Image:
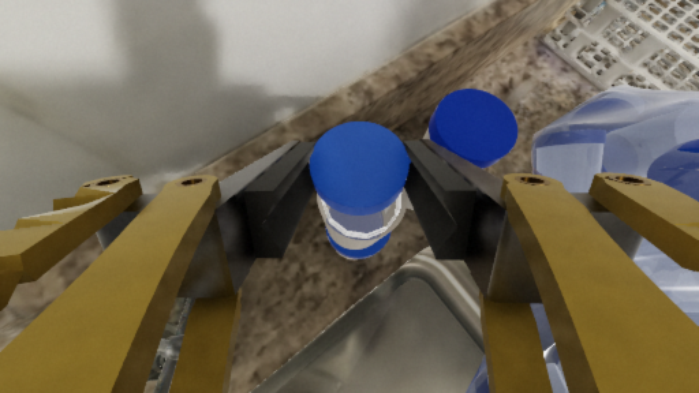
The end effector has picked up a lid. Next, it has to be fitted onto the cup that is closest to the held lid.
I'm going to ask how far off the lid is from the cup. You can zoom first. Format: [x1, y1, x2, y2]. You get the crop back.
[290, 90, 480, 280]
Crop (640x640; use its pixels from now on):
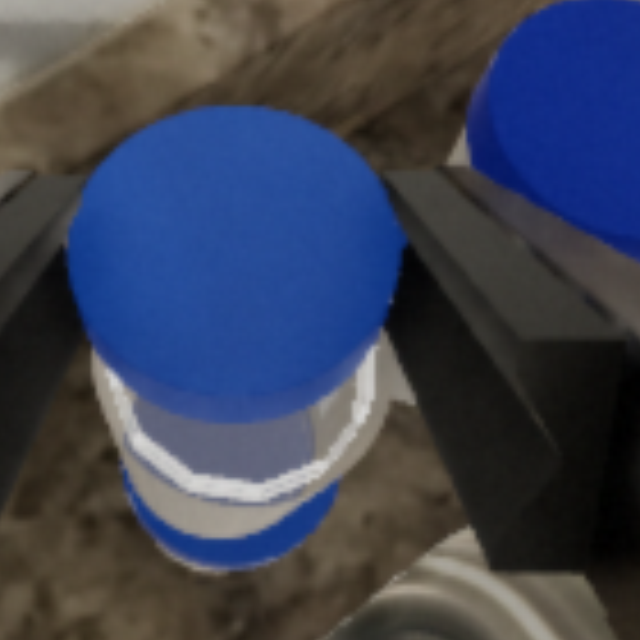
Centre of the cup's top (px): (243, 358)
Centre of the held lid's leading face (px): (232, 275)
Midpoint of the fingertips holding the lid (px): (234, 239)
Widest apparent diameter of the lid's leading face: 312 px
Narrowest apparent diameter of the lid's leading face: 276 px
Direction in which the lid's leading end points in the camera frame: [0.03, 0.40, 0.92]
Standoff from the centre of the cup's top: 3 mm
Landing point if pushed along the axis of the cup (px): (230, 284)
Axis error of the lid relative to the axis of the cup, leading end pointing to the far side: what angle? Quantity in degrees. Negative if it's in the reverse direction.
-4.0
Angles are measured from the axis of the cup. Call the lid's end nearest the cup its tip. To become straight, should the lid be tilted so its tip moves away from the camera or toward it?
It should be tilted so its tip moves away from the camera.
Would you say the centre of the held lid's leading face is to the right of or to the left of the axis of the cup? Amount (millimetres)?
4 mm left
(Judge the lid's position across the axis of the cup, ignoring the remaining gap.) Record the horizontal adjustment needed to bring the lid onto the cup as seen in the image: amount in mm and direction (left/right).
4 mm right
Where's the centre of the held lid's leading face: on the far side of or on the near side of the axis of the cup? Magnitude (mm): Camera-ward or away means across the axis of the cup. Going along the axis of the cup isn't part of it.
11 mm to the far side
